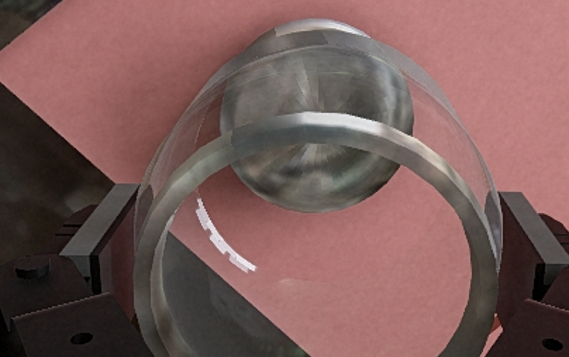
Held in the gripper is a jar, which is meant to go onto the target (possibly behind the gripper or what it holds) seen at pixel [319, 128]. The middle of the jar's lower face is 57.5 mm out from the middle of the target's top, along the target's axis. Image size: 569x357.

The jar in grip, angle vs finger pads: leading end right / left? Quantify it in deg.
right, 1°
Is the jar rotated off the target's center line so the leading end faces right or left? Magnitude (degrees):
right, 6°
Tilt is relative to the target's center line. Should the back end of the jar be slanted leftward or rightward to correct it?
It should be slanted rightward.
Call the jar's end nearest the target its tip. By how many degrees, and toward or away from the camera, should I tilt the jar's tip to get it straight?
2 degrees, toward the camera.
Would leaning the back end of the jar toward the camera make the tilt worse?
Yes
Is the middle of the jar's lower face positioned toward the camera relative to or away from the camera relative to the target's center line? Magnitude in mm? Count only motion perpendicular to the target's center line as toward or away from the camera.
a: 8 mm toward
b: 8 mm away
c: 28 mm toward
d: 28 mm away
a
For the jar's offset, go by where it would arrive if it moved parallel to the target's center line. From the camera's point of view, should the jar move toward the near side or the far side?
Toward the far side.
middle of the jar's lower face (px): [322, 169]
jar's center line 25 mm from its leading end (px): [320, 209]
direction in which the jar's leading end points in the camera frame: [-0.01, -0.32, 0.95]
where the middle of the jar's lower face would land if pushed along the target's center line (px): [307, 108]
